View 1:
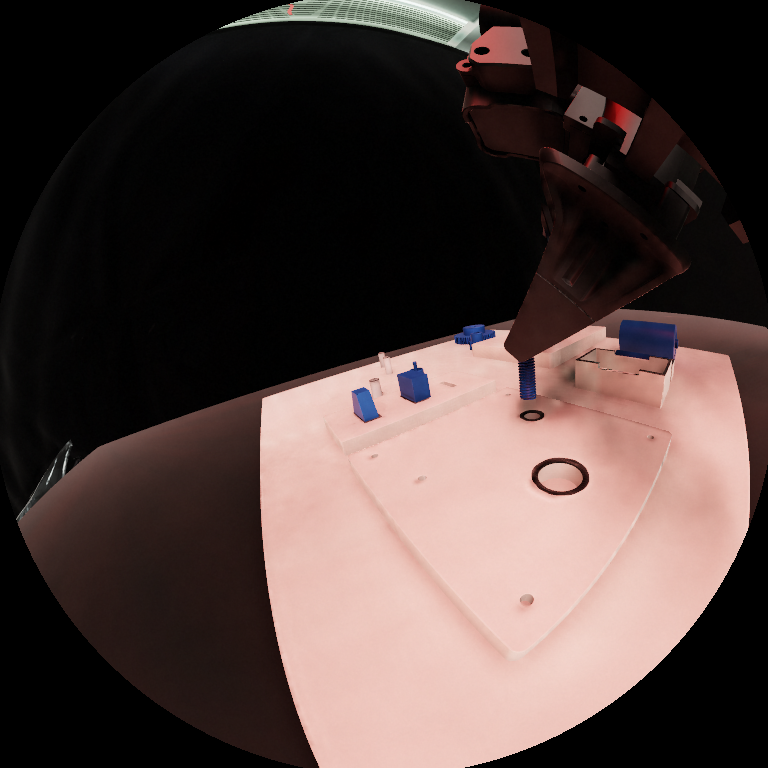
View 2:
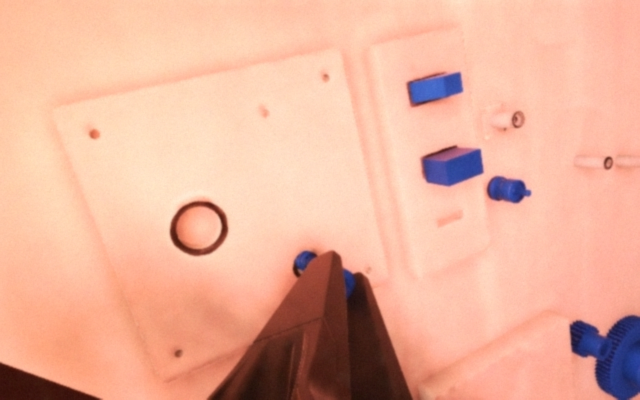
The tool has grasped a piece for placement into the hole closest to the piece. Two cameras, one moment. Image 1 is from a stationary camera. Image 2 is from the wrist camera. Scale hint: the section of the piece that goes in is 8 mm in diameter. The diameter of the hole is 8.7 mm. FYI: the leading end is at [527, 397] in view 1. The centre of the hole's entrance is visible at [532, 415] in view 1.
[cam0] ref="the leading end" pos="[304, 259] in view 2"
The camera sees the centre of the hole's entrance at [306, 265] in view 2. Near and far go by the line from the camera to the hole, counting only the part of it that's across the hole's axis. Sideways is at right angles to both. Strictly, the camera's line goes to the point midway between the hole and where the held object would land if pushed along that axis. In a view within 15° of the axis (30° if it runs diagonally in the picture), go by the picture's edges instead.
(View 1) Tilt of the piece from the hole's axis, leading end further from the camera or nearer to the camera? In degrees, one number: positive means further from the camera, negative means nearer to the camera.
-6
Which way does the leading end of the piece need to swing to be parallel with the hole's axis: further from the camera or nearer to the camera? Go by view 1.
Further
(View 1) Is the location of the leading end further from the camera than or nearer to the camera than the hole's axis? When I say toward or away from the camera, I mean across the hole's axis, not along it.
Nearer
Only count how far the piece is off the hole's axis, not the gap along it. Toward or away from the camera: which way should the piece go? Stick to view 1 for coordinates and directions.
Away from the camera
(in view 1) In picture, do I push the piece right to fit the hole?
Yes
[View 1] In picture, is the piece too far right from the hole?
No
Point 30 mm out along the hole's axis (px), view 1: [530, 357]
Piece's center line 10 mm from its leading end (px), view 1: [527, 376]
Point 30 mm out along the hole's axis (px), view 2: [335, 290]
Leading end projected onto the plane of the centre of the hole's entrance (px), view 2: [292, 250]
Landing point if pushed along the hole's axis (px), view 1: [528, 424]
